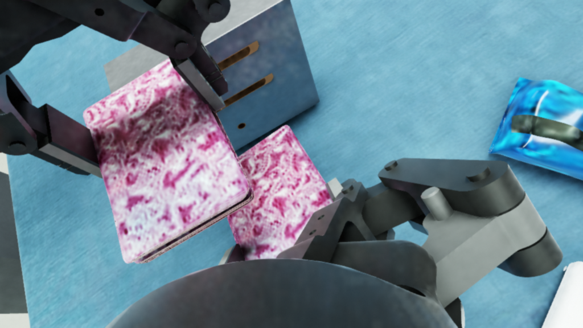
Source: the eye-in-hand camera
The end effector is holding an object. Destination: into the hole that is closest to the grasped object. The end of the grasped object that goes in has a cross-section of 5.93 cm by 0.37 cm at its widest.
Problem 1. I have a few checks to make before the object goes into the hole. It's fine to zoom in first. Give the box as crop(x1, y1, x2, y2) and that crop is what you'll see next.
crop(110, 60, 350, 300)
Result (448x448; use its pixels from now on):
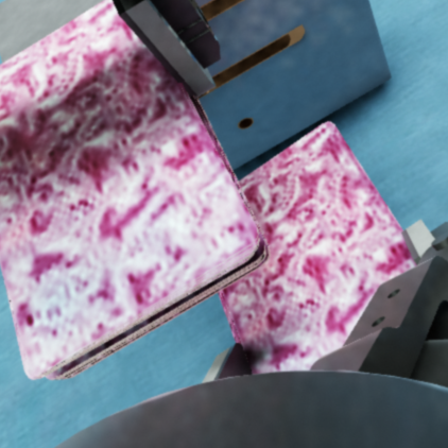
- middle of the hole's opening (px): (214, 82)
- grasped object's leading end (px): (260, 169)
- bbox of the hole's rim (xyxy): [141, 34, 288, 130]
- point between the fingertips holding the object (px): (339, 318)
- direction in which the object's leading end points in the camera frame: [-0.40, -0.69, 0.60]
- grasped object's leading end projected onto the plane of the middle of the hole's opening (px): (224, 98)
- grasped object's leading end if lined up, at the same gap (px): (251, 155)
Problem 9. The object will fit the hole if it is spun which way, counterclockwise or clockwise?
clockwise
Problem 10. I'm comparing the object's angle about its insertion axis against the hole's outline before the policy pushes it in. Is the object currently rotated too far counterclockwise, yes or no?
Yes.
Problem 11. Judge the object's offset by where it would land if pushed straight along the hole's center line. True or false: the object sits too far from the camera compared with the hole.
True
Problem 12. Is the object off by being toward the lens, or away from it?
Away from the lens, 10 mm.
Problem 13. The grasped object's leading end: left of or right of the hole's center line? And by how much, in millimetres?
0 mm
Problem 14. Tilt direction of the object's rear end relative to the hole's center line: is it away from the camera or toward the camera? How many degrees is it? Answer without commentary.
toward, 9°
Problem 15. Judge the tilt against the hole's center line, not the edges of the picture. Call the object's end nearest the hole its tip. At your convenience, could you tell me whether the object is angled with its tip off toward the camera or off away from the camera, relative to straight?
Away
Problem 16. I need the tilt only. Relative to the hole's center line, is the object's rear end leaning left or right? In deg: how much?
left, 1°
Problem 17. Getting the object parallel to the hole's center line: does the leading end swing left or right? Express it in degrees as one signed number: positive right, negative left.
-1
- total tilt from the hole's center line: 9°
